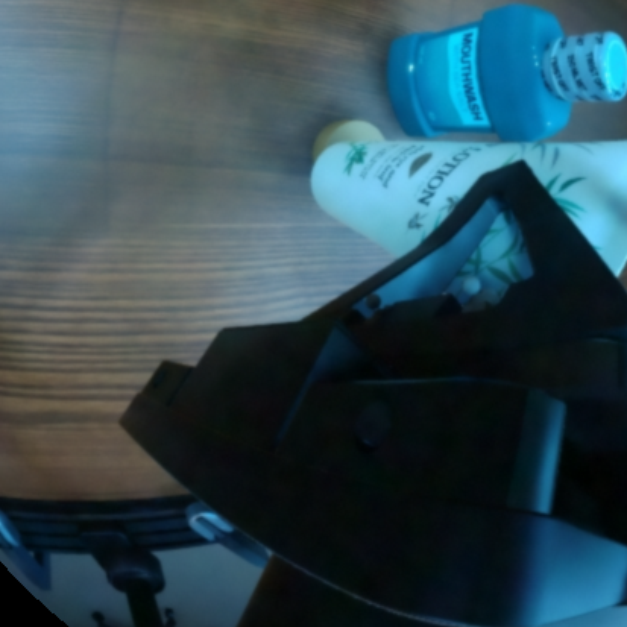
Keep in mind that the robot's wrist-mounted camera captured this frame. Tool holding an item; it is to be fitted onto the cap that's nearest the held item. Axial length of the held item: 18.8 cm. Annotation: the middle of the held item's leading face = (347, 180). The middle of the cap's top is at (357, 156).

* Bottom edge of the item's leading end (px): (340, 217)
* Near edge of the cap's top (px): (324, 149)
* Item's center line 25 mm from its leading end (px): (363, 183)
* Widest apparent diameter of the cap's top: 72 px
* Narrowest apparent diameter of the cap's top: 64 px
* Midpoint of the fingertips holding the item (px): (523, 208)
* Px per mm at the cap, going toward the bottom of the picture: 1.5
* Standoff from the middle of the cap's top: 7 mm
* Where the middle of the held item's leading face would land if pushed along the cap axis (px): (342, 178)
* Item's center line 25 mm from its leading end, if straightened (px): (365, 185)
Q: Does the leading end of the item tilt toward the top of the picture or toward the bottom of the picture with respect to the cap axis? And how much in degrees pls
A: 2 degrees down
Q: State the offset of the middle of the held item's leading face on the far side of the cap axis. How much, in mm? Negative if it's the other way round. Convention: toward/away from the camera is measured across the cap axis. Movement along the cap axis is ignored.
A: -8
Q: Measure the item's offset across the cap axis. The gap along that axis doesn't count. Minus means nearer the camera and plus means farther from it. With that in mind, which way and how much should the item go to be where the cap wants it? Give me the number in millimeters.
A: +8 mm
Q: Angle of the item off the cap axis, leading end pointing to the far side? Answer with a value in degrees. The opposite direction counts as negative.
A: 4
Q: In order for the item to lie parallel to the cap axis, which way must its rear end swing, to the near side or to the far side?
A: Far side
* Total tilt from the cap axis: 4 degrees
